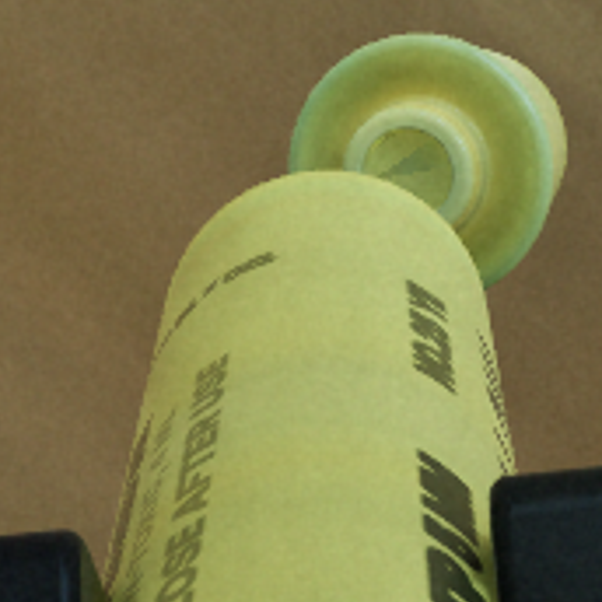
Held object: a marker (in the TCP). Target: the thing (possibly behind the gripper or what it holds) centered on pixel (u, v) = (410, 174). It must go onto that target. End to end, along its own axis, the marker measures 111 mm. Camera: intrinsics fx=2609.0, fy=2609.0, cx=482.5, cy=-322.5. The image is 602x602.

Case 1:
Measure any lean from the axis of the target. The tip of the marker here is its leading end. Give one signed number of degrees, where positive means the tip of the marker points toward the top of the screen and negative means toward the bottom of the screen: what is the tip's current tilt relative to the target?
7
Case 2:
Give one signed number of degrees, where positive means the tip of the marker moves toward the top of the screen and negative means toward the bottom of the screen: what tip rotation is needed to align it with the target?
-7
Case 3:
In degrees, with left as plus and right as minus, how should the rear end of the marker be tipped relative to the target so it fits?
+11°
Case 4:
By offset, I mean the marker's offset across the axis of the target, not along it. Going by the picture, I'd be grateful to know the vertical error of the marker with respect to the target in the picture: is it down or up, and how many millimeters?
Down, 6.4 mm
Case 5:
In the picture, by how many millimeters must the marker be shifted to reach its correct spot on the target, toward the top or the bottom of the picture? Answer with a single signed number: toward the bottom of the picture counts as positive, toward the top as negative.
-6.4 mm
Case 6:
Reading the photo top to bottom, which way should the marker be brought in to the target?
Toward the top
